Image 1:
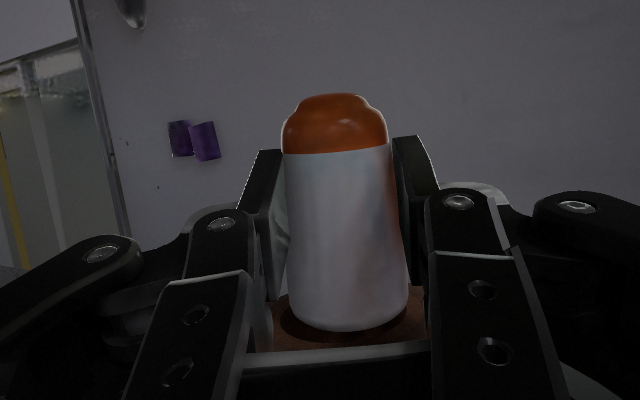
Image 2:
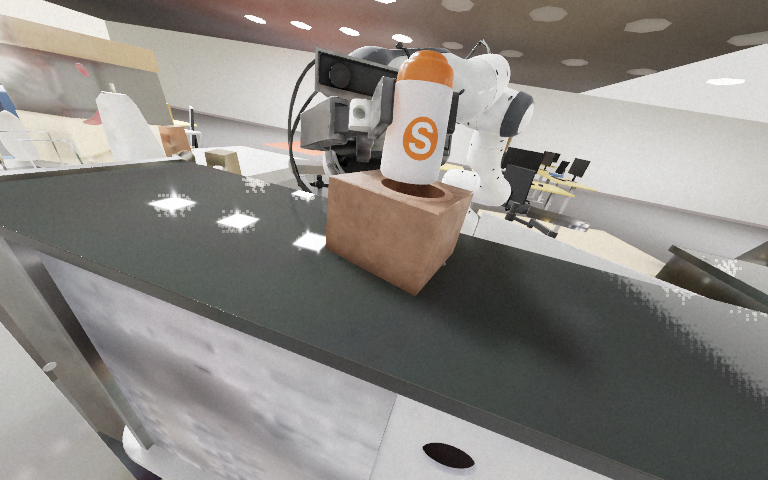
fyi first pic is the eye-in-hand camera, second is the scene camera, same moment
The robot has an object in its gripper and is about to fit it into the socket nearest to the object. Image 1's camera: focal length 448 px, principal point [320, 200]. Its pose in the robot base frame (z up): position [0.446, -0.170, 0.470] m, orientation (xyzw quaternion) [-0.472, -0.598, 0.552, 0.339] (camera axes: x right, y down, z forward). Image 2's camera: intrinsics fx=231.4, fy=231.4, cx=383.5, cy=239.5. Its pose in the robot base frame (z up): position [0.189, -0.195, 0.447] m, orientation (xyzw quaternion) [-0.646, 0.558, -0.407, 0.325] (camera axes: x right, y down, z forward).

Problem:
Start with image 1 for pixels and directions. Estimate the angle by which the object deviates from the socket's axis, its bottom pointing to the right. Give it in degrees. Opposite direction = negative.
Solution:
-1

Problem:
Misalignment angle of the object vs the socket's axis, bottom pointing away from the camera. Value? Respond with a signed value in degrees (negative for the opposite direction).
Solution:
3

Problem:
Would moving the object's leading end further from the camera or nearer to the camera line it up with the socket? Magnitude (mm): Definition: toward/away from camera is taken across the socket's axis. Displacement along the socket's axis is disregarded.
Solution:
Further, 4.6 mm

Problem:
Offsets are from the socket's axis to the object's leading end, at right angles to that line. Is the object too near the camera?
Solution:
Yes

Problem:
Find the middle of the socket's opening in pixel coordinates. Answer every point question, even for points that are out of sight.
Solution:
[342, 312]

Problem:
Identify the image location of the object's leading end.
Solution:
[349, 307]

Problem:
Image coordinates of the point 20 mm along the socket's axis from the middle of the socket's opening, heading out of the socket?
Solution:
[335, 248]

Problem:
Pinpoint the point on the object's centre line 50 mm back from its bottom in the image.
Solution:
[333, 133]

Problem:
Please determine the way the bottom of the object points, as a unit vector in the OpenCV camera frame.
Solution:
[0.10, 0.97, 0.21]

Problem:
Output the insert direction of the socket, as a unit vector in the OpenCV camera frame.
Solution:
[0.11, 0.98, 0.16]

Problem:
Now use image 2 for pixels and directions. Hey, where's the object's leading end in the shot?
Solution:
[408, 179]

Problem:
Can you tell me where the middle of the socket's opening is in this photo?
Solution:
[413, 187]

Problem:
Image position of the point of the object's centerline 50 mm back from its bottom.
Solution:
[425, 79]

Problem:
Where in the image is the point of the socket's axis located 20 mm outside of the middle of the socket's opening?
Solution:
[421, 151]

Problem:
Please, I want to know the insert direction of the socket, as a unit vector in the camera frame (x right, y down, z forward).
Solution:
[-0.16, 0.87, 0.46]

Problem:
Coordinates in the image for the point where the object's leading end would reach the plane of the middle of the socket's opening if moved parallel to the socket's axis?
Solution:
[406, 184]

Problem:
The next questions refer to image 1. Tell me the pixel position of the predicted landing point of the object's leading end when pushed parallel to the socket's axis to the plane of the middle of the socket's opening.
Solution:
[350, 317]
